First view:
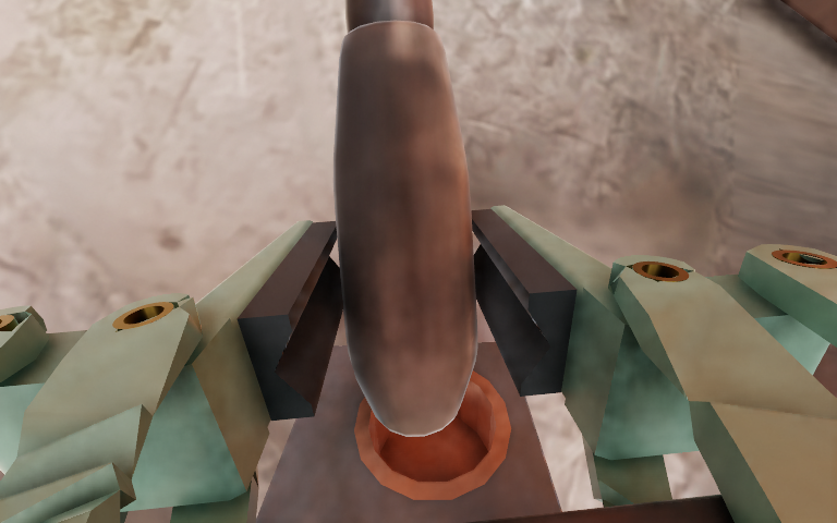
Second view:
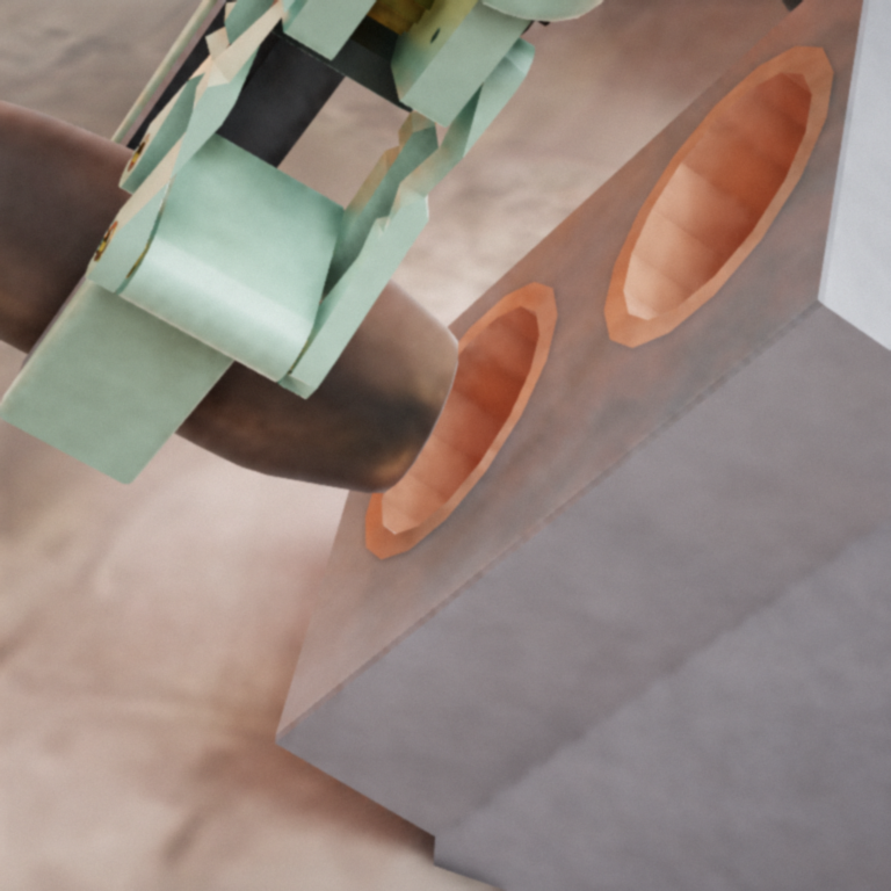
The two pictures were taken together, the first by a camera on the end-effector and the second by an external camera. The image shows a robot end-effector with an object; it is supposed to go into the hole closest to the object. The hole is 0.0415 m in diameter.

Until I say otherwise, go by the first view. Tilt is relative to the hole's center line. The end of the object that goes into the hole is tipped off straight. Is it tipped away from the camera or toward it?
toward
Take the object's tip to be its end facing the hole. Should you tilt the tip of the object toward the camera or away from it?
away
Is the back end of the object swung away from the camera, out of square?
Yes
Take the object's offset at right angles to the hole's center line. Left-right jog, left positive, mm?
-5 mm
